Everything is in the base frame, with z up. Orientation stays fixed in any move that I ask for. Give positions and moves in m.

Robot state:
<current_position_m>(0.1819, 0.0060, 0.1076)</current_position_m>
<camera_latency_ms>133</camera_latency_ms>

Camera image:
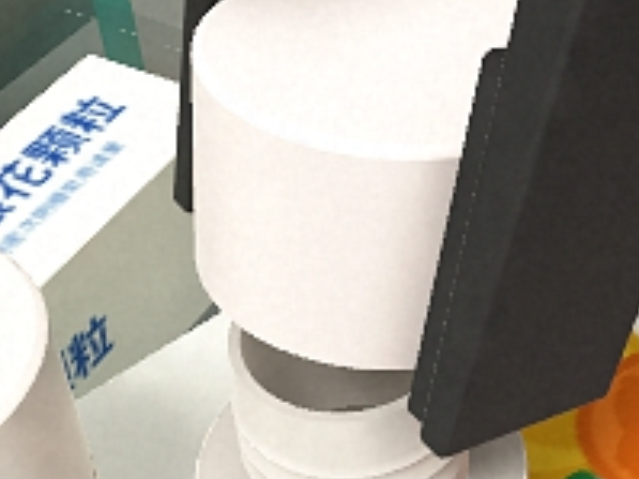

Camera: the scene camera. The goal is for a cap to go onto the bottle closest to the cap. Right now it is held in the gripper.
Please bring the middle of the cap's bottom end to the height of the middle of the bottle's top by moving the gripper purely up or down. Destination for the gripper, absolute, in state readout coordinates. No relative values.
(0.1819, 0.0060, 0.1038)

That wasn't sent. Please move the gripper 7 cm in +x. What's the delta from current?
(0.0700, 0.0000, 0.0000)
